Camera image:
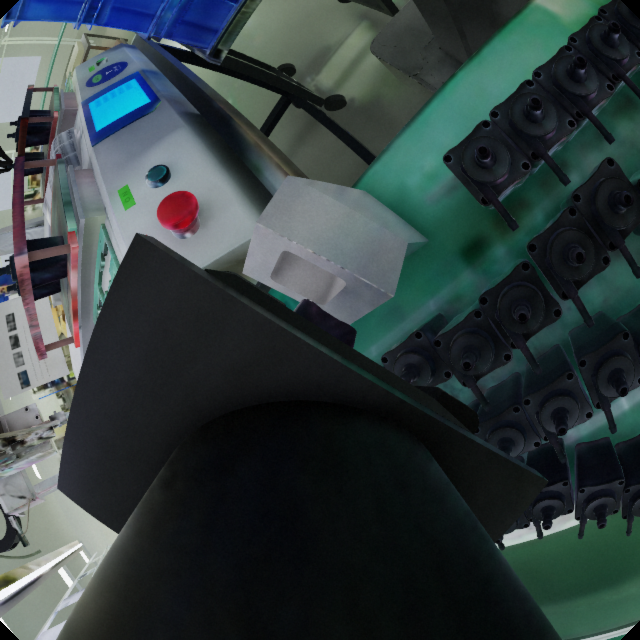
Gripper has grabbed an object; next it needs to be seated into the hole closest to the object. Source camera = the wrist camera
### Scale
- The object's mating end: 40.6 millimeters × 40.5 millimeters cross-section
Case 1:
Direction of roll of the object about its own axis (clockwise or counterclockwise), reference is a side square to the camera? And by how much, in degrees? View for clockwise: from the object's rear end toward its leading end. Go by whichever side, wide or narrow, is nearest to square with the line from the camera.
9 degrees clockwise
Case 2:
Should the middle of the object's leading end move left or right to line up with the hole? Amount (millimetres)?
19.6 mm left
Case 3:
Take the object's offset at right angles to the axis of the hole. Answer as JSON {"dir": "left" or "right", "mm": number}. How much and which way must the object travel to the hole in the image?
{"dir": "left", "mm": 19.6}
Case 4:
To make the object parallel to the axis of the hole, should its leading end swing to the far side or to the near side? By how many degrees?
25 degrees to the near side
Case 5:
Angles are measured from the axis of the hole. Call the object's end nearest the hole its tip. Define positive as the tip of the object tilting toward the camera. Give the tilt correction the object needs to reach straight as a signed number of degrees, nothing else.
25
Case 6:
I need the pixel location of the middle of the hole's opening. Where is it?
(305,280)
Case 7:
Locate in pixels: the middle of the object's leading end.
(317,332)
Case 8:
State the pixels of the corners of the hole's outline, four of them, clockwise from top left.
(283,248), (349,282), (323,306), (268,278)
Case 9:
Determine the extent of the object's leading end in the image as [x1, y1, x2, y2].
[279, 295, 360, 364]
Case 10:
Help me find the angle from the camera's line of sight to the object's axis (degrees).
44
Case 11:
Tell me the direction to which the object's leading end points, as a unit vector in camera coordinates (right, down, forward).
[0.29, -0.60, 0.75]
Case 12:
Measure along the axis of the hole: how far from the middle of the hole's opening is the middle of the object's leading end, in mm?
29.9 mm
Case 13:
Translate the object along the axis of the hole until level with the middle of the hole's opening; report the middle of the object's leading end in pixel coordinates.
(333,292)
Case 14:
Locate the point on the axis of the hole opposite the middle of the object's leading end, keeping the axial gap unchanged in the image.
(287,320)
